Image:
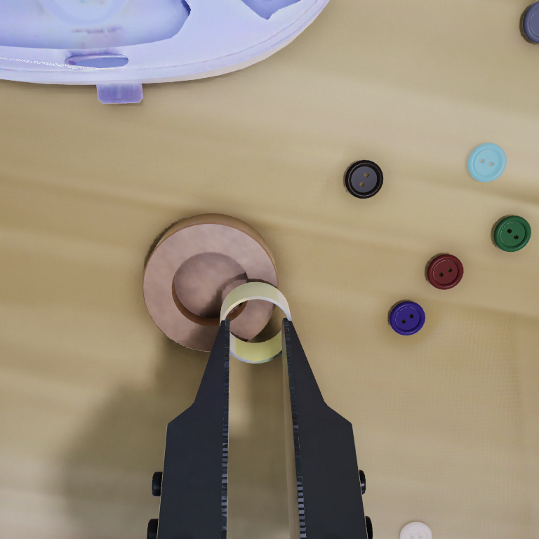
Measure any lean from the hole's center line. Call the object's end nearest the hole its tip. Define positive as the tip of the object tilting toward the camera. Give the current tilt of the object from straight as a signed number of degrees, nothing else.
3.0
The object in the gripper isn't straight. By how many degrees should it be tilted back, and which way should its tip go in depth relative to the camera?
3.0°, tip away from the camera
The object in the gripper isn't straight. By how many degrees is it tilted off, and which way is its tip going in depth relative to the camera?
3.0°, tip toward the camera
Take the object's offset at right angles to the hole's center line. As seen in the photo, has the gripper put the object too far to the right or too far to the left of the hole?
It has put it too far to the right.
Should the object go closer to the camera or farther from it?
Closer
